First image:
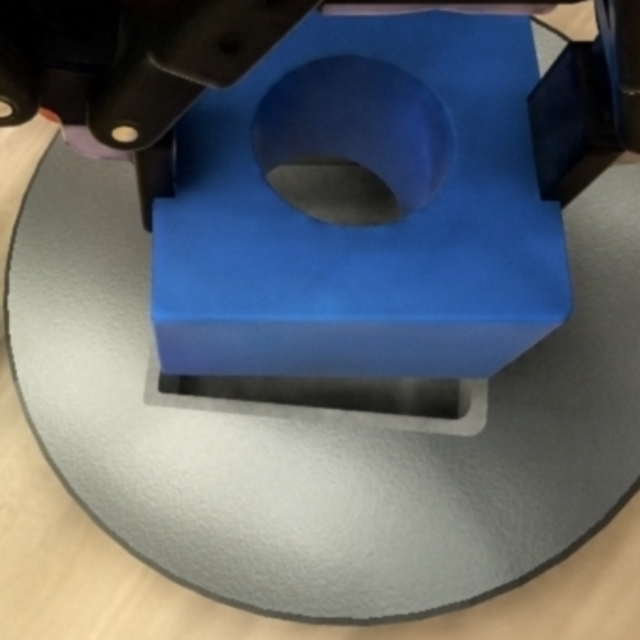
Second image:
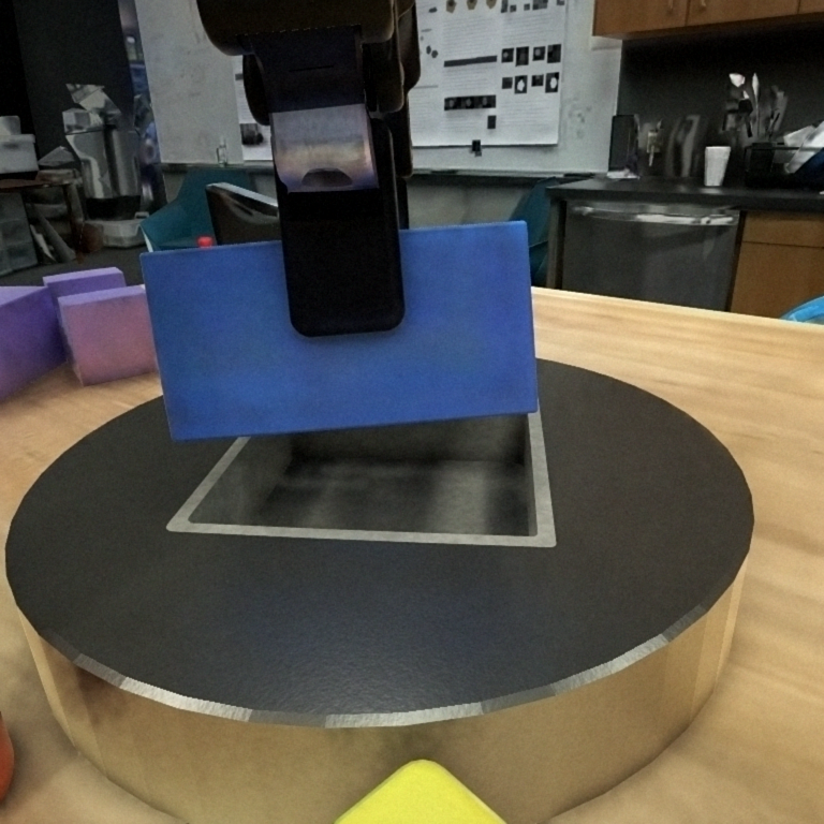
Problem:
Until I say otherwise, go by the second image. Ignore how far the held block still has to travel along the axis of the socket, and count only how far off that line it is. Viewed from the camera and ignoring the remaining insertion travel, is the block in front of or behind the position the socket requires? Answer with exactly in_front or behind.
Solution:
behind
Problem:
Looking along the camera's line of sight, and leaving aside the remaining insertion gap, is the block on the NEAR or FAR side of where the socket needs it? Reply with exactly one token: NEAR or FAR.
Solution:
FAR
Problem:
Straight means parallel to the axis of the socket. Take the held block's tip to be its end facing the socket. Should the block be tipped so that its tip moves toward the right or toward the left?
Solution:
Its tip should move toward the left.
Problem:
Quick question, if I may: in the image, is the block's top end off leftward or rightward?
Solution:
It is off 2° leftward.
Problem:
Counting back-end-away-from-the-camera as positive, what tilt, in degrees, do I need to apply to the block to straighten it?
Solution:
-11 degrees
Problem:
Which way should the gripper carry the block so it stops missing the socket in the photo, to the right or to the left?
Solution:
It should carry it to the right.
